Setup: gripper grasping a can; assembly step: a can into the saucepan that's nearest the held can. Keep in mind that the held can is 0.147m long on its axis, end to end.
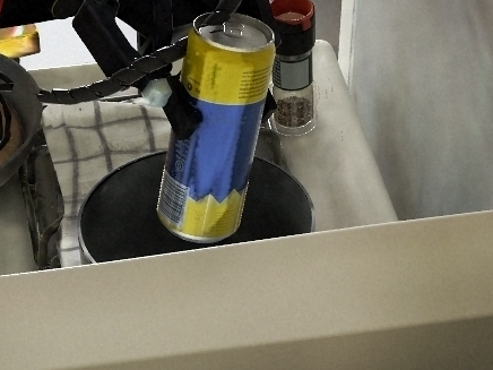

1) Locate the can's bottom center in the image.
(196,224)
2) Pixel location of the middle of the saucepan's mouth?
(196,218)
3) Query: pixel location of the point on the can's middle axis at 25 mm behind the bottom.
(202,193)
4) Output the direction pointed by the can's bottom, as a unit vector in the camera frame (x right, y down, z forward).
[-0.16, 0.82, 0.55]
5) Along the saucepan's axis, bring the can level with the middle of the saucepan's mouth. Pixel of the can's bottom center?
(196,230)
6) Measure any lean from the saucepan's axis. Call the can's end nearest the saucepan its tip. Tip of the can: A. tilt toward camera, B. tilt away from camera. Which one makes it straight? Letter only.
B
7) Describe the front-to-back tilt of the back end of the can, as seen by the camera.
Leaning away from the camera
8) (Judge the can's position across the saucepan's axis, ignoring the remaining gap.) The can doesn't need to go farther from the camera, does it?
Yes, it does.
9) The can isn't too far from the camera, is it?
No, it isn't.
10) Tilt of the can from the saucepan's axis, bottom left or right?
Left
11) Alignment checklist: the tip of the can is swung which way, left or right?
left
